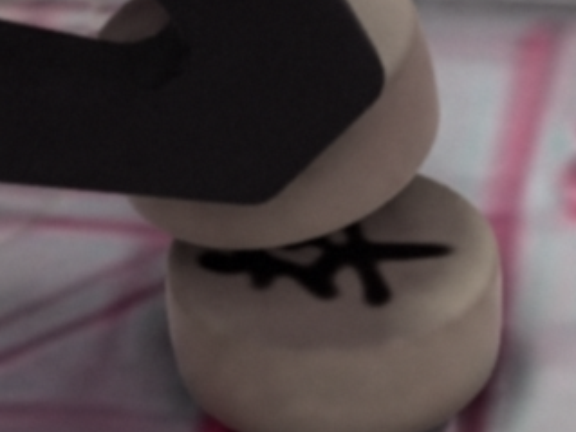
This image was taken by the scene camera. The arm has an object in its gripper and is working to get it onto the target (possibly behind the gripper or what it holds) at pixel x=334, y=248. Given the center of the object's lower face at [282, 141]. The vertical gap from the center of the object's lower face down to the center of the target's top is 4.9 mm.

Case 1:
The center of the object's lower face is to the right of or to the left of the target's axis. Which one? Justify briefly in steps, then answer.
Lower end at [282, 141], target at [334, 248]
Gap along the axis ≈ 4.9 mm
Pushed straight on, it lands at [286, 190]
Its miss has a component of 44.2 px left
Scale that way ≈ 12.55 px/mm
Offset = 44.2 / 12.55 = 3.5 mm
Final answer: left
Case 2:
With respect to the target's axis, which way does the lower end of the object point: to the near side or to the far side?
far side
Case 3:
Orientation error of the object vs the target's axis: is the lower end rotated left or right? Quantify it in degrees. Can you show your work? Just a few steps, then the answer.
Lower end at [282, 141]
10 mm back along its center line: [250, 44]
If it were straight, that would be at [274, 35]
The difference has a component of 24.6 px left
At about 13.18 px/mm, that's 24.6 / 13.18 = 1.9 mm
Its upper end leans asin(1.9 / 10) = 11° that way, so its lower end points right
Final answer: 11° right
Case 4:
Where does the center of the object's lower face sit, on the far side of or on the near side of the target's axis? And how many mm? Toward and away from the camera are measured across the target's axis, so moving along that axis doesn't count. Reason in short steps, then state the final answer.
Lower end at [282, 141], target at [334, 248]
Gap along the axis ≈ 4.9 mm
Pushed straight on, it lands at [286, 190]
Its miss has a component of 60.2 px to the far side
Scale that way ≈ 7.18 px/mm
Offset = 60.2 / 7.18 = 8.4 mm
Final answer: 8.4 mm to the far side
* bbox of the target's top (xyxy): [166, 156, 499, 353]
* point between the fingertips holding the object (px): [291, 31]
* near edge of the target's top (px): [343, 353]
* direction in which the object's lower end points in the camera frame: [0.07, 0.69, 0.72]
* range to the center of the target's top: 16.4 cm
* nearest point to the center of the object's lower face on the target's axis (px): [331, 198]
